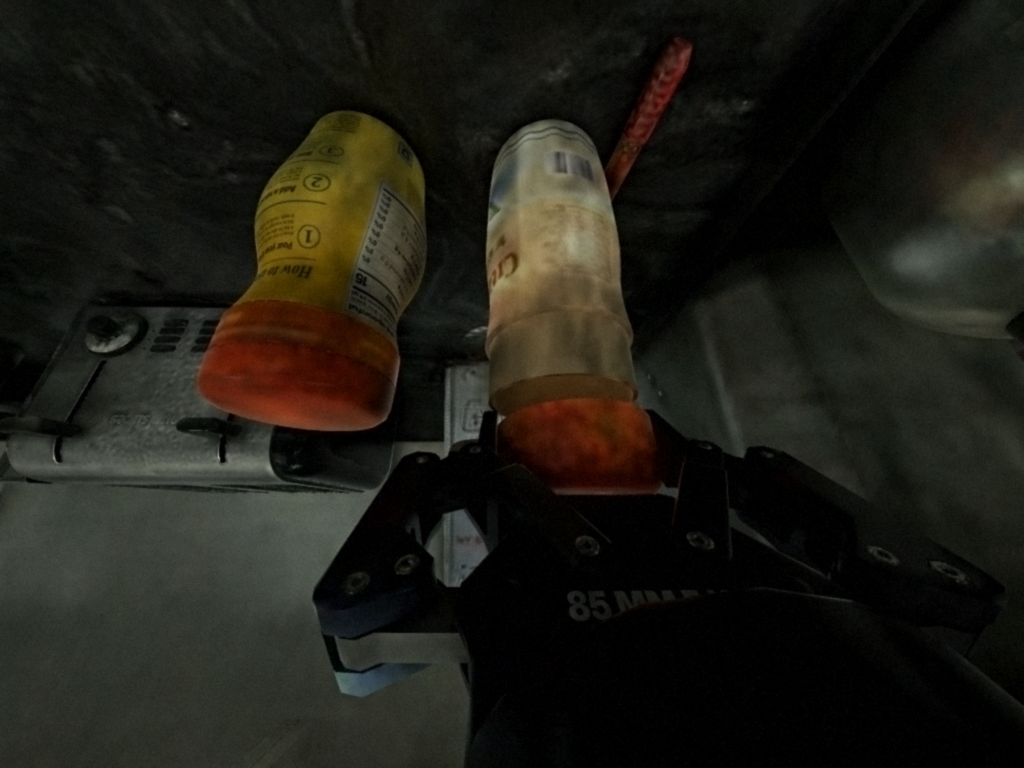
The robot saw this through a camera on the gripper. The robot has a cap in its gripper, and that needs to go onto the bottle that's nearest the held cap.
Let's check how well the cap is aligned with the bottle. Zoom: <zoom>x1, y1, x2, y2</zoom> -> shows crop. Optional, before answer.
<zoom>460, 330, 720, 590</zoom>
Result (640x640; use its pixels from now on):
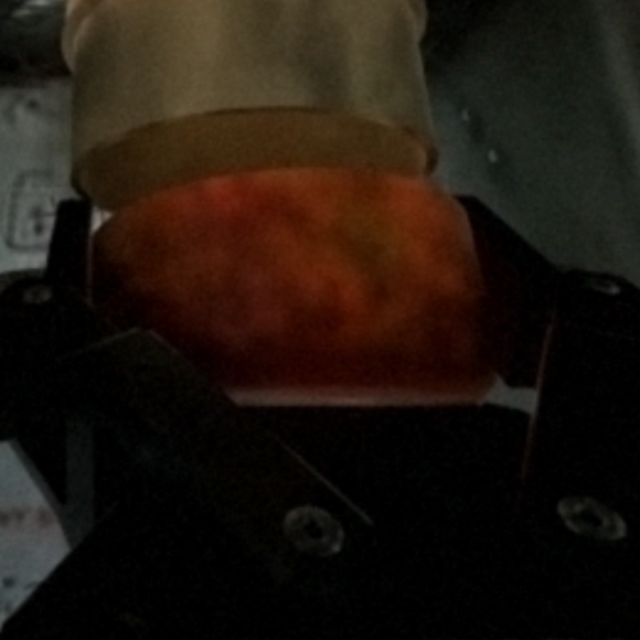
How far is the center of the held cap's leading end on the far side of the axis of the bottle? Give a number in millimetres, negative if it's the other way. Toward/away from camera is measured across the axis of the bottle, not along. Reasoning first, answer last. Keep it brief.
Leading end at [270, 246], bottle at [247, 181]
Gap along the axis ≈ 9.6 mm
Pushed straight on, it lands at [267, 202]
Its miss has a component of 21.8 px away from the camera
Scale that way ≈ 1.55 px/mm
Offset = 21.8 / 1.55 = 14.1 mm
=> +14.1
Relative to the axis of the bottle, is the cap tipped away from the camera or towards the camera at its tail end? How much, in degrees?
towards, 5°
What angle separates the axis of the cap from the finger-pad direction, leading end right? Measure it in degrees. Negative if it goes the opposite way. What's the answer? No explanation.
0
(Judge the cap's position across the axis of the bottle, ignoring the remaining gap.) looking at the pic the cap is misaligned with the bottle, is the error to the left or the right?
to the right
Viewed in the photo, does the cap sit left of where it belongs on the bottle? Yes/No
No
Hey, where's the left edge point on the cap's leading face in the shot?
[91, 259]
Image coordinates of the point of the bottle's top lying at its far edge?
[253, 229]
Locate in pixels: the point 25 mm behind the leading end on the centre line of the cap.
[284, 371]
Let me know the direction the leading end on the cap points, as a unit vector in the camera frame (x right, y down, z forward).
[-0.01, -0.88, 0.48]
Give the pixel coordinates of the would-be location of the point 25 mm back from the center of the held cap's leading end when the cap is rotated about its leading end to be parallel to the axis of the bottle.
[281, 373]
